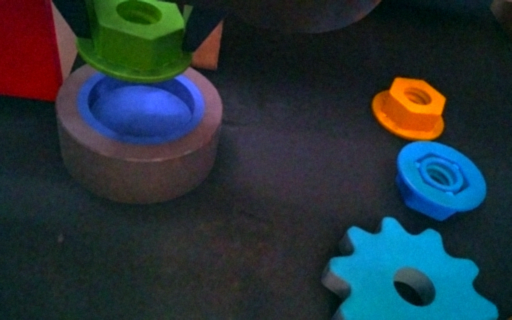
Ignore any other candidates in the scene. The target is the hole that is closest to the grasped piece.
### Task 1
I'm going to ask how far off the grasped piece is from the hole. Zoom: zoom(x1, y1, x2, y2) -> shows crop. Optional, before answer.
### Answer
zoom(0, 0, 210, 210)
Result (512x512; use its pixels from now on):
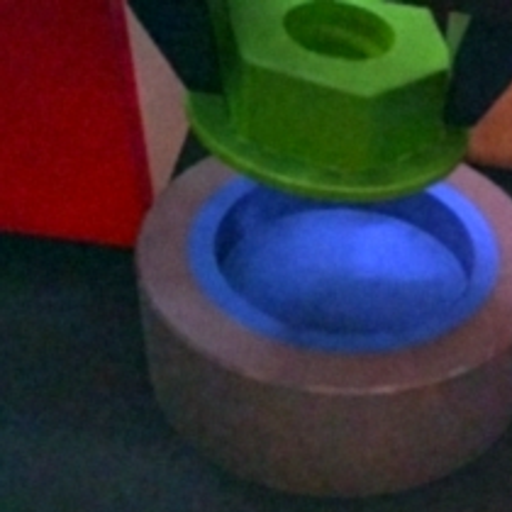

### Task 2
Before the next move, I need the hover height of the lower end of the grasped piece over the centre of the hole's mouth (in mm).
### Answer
23.8 mm

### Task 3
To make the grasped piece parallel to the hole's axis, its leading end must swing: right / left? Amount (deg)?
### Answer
Right, 4 deg

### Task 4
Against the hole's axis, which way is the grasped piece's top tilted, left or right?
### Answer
Right

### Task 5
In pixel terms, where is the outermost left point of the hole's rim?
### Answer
(214, 239)

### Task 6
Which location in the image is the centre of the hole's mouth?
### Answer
(348, 245)

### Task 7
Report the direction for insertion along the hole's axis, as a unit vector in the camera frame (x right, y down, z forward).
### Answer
[-0.19, 0.68, 0.70]

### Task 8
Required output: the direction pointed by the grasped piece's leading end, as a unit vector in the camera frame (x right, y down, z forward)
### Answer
[-0.25, 0.68, 0.68]

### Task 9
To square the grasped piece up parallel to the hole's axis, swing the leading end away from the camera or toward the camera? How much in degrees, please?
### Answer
0 deg

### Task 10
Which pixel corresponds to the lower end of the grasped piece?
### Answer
(331, 118)

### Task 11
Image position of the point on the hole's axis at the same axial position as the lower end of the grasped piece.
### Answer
(352, 102)

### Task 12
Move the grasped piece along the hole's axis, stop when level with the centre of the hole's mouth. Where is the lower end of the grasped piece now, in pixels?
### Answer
(329, 262)

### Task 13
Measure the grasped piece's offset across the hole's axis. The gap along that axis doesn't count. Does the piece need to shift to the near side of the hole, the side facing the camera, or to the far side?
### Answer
far

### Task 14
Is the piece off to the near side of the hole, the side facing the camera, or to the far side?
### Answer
near

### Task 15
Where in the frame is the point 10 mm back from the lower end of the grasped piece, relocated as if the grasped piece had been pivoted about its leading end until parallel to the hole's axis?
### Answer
(332, 47)

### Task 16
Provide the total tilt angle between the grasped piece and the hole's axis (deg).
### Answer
4 deg
